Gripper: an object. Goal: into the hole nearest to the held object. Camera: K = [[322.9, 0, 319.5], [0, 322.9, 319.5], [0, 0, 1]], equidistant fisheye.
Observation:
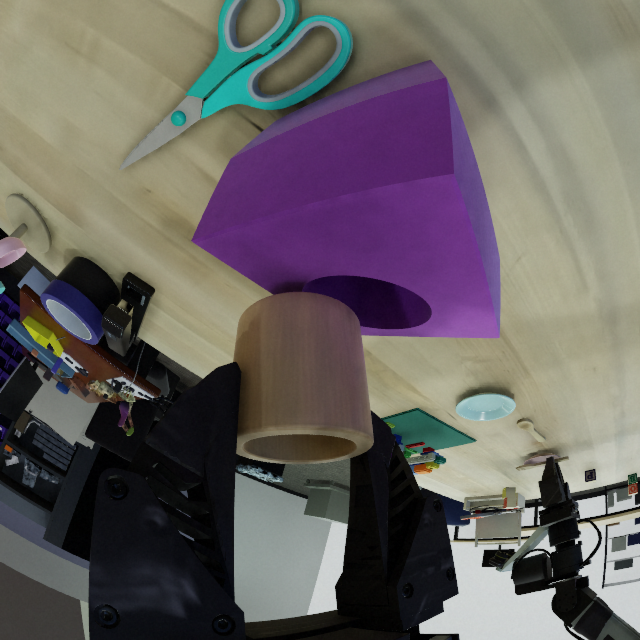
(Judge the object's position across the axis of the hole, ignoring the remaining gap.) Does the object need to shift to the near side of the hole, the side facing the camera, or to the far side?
near
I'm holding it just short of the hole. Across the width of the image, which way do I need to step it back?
To the right.
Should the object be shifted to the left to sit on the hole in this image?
No
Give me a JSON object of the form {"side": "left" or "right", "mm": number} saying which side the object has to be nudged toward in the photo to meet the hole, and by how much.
{"side": "right", "mm": 28.2}
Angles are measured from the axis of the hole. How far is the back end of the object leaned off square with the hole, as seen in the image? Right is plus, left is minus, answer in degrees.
13°
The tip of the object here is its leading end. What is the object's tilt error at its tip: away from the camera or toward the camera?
The tip is off by 20° away from the camera.
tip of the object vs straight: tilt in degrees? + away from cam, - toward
+20°
